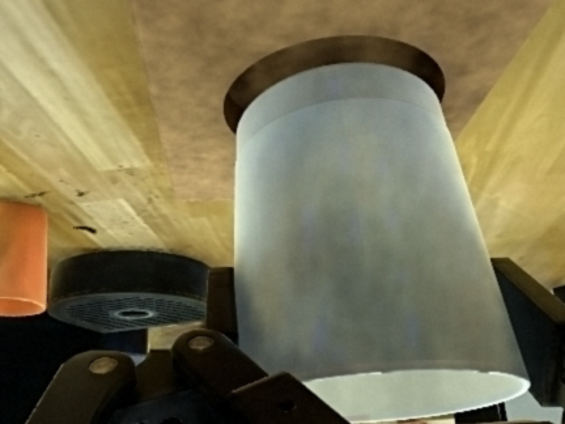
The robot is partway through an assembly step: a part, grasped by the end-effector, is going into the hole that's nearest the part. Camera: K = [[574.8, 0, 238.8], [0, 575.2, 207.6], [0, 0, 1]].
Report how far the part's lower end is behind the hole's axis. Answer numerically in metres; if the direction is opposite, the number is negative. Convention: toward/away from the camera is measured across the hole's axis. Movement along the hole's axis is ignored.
0.0044

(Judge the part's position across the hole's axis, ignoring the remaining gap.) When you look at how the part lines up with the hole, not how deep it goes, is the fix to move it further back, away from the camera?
No

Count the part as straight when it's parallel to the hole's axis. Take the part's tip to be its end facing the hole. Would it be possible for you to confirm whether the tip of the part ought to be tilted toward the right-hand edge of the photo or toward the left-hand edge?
It ought to be tilted toward the right-hand edge.

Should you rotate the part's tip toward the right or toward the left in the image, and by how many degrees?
Toward the right, 1.7°

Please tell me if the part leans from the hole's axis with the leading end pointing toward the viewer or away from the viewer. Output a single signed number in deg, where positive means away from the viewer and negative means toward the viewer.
5.0

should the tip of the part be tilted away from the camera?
no

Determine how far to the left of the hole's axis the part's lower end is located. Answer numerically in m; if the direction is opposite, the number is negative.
-0.0006

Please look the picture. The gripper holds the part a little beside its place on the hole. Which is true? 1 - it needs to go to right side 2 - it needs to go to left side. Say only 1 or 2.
2

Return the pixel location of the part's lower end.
(335, 129)

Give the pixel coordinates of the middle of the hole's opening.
(331, 107)

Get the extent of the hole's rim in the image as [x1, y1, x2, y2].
[223, 35, 445, 158]

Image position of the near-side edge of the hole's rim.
(324, 37)

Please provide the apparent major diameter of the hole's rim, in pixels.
223 px

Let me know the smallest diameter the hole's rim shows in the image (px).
120 px

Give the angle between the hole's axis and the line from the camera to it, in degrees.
57.8°

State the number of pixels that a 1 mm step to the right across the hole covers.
3.2

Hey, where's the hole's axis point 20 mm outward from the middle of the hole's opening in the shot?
(337, 163)

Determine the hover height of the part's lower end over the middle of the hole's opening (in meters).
0.0055 m

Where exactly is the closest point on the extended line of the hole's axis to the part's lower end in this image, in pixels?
(333, 122)

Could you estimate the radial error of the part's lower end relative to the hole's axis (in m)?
0.0045 m
